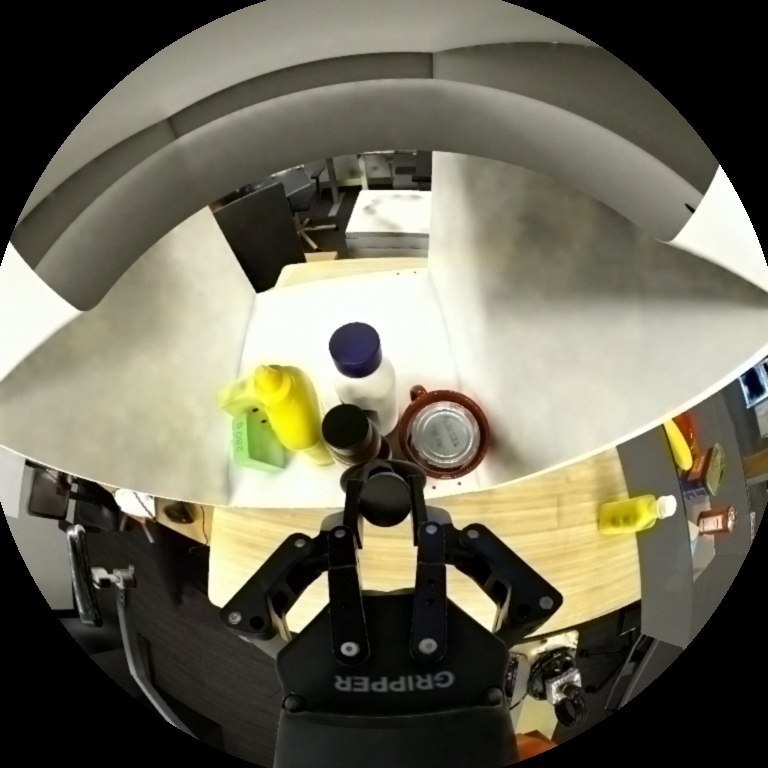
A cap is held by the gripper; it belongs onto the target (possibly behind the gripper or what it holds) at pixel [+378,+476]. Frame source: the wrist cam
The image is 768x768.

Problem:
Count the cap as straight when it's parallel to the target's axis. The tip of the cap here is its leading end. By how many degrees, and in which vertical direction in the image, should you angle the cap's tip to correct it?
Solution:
9° down
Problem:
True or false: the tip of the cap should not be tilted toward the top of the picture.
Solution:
True
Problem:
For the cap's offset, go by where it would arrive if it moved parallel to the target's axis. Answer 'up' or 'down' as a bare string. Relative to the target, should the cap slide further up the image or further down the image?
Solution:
up
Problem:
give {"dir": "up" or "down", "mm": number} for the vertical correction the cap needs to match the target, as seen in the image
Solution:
{"dir": "up", "mm": 13}
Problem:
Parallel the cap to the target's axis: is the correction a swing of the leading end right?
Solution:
Yes
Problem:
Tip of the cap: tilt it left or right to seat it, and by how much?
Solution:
Right by 3°
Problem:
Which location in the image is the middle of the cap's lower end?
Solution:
(385, 495)
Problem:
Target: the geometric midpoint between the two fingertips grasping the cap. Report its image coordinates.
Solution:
(385, 488)
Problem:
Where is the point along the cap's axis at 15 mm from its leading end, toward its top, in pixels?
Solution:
(385, 498)
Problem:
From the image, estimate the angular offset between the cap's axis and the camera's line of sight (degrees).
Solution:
6
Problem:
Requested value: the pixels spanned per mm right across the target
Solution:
1.5
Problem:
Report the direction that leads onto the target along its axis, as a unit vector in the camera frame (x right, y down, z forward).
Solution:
[0.07, 0.44, 0.90]
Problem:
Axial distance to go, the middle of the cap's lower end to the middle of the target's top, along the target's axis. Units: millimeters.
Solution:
Can't tell exactly from nearly end-on: about 0 to 11 mm. A side view would settle it.
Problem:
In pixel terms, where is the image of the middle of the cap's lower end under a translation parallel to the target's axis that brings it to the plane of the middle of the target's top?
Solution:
(386, 495)
